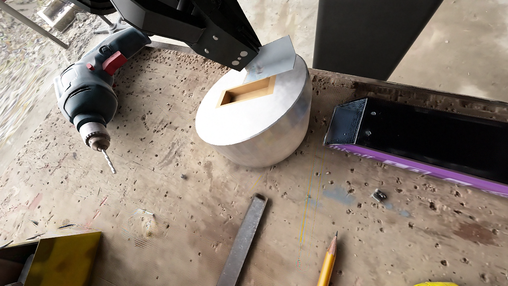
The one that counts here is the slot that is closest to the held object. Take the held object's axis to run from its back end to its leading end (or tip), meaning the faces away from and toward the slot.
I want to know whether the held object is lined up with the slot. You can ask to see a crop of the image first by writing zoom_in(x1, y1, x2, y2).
zoom_in(170, 0, 390, 220)
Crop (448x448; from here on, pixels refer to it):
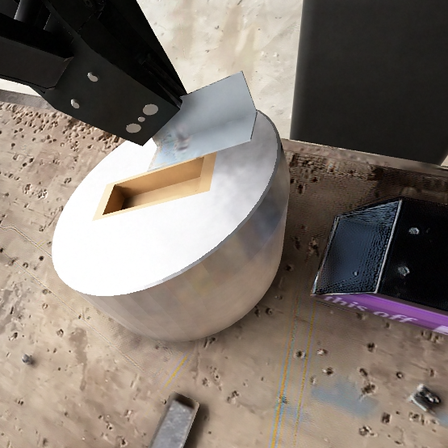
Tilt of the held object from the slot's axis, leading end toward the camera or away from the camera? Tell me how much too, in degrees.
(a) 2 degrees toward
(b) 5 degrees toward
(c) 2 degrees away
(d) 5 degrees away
a
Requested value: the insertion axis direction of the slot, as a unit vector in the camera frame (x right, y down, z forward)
[0.46, 0.54, 0.71]
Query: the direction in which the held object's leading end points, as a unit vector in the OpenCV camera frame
[0.49, 0.54, 0.68]
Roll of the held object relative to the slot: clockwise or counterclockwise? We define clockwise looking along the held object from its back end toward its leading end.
Clockwise
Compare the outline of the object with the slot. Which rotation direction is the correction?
Counterclockwise
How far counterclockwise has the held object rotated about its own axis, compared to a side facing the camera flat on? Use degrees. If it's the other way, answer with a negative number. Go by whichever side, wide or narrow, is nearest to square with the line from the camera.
-28
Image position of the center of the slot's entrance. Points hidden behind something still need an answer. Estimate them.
(151, 187)
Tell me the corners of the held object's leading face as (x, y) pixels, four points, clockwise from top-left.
(158, 147), (257, 113), (251, 140), (147, 172)
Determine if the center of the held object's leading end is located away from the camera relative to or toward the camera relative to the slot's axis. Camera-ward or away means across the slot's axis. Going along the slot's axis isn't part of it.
Toward
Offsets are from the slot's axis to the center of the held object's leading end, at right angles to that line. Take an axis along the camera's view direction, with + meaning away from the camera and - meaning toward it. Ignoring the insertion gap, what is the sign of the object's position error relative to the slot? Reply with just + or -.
-
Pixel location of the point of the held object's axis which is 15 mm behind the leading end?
(182, 112)
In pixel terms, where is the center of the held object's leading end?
(199, 144)
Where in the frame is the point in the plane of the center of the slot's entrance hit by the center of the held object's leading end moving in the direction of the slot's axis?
(211, 168)
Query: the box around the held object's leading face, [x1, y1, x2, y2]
[147, 113, 257, 172]
